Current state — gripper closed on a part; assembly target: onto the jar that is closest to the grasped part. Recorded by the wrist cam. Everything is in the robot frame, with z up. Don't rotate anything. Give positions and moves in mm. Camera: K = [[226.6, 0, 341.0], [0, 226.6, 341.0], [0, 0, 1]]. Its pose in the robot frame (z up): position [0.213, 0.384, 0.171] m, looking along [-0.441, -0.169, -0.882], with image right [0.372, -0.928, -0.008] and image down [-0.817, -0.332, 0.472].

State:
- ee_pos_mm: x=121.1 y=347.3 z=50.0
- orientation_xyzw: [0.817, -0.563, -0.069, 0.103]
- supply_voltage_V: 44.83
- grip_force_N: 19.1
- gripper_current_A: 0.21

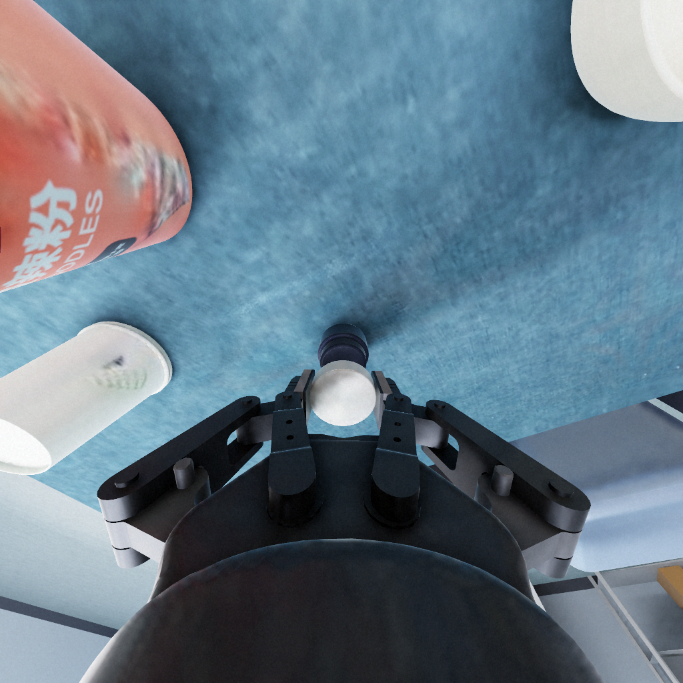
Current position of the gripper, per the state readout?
x=121.1 y=347.3 z=50.0

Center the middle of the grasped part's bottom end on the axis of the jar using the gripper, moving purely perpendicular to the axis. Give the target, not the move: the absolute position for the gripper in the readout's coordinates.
x=123.0 y=347.9 z=50.0
